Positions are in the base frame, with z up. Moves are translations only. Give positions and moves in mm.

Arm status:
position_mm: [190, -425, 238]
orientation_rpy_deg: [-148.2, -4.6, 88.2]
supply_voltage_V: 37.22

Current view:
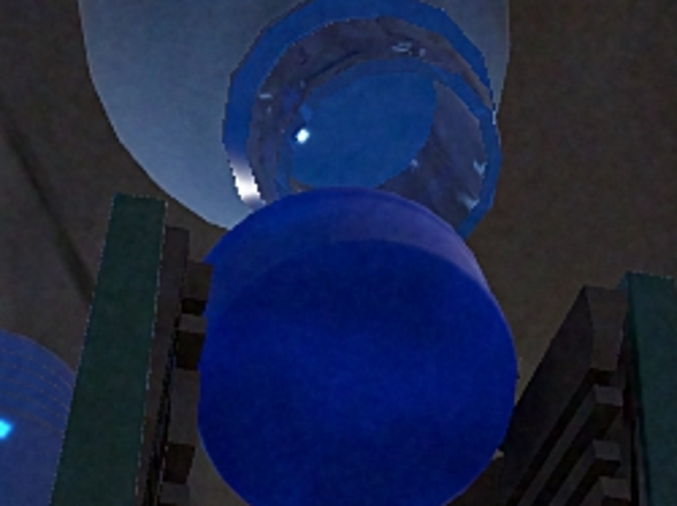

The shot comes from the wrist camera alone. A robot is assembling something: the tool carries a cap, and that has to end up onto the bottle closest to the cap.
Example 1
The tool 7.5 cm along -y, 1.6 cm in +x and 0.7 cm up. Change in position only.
[16, -75, 7]
